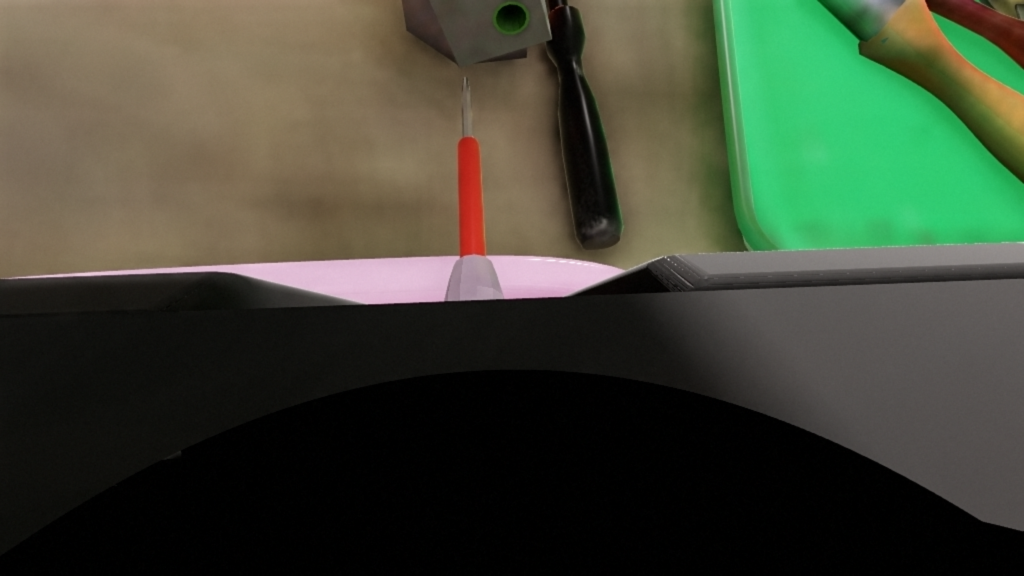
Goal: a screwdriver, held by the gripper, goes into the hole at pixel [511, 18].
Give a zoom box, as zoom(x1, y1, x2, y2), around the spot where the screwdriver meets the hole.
zoom(340, 0, 550, 210)
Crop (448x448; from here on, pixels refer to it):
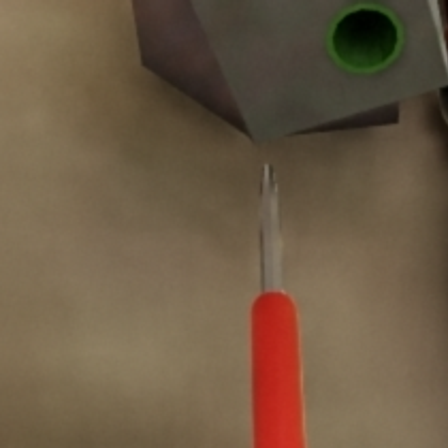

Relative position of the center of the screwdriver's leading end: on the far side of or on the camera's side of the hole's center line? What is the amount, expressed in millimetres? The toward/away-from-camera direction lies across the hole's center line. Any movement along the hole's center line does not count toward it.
2.7 mm to the far side

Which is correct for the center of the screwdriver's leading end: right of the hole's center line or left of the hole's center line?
left

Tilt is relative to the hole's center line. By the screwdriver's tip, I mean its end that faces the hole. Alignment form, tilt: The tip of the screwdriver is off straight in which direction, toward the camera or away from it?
The tip is off straight by 2° away from the camera.

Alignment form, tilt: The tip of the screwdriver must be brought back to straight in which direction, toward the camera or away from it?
The tip must be brought back 2° toward the camera.
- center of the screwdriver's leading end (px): [267, 167]
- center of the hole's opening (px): [365, 39]
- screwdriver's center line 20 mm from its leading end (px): [273, 294]
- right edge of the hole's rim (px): [397, 36]
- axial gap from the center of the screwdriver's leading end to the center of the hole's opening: 16.8 mm
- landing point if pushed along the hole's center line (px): [261, 70]
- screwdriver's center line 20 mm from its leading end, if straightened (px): [276, 300]
